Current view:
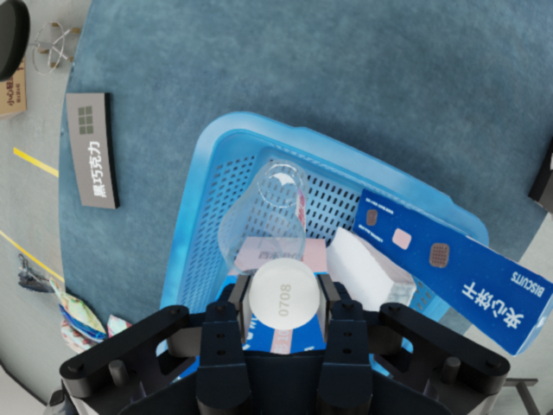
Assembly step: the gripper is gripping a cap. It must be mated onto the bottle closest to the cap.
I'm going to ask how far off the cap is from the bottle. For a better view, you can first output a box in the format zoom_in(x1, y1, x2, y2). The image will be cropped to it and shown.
zoom_in(190, 170, 370, 350)
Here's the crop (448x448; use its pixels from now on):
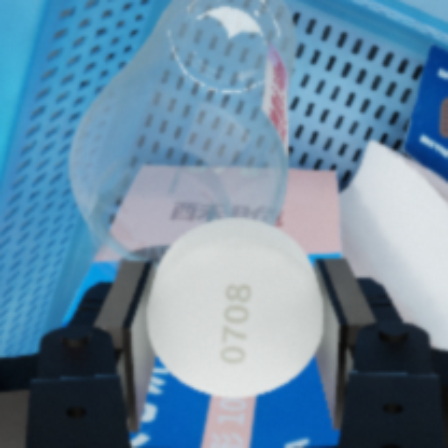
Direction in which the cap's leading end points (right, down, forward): [0.02, -0.12, 0.99]
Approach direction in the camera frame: [0.13, -0.35, 0.93]
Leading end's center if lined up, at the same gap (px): (144, 258)
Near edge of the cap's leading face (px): (256, 218)
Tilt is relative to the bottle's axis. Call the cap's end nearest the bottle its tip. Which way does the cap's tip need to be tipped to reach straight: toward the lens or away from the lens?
Toward the lens, by 15°.
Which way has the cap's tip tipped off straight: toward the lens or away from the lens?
Away from the lens, by 15°.
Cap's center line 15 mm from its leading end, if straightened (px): (227, 336)
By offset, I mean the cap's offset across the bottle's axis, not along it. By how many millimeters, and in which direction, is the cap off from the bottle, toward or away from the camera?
2 mm away from the camera
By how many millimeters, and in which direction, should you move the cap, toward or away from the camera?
2 mm toward the camera
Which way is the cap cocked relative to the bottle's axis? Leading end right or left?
Left
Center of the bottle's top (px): (149, 246)
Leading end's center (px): (235, 292)
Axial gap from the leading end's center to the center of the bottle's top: 5 mm
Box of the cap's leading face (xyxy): [154, 216, 316, 362]
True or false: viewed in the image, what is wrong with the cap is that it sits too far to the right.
True
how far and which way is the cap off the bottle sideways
21 mm right
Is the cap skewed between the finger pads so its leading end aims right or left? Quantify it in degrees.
0°
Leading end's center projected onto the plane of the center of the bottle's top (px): (237, 279)
